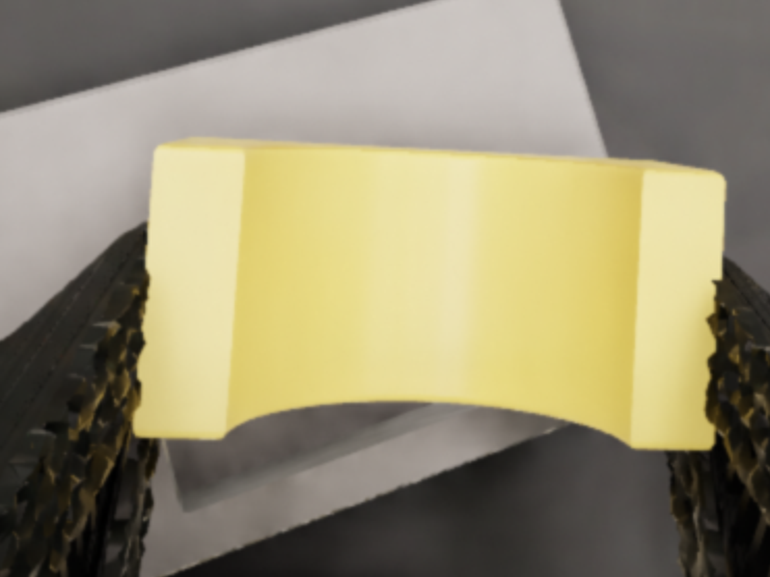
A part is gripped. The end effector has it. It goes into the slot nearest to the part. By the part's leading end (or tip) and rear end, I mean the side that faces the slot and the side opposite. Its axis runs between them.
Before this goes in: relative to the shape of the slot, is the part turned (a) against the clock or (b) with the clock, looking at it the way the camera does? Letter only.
b
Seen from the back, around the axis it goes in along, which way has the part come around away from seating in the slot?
Clockwise
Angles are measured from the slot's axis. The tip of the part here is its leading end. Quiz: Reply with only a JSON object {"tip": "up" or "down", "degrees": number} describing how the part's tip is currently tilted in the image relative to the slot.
{"tip": "up", "degrees": 7.1}
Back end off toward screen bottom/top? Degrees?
Toward screen bottom, 7.1°
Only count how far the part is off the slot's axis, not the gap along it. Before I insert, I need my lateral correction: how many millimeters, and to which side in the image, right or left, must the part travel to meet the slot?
2.8 mm, left
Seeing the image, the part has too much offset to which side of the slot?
The right
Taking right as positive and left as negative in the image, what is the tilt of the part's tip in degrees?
6.9°
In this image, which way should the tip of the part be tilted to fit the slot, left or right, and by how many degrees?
Left, 6.9 degrees
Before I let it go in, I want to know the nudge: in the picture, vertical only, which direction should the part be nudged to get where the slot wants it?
Down
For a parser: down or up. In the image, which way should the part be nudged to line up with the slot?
down
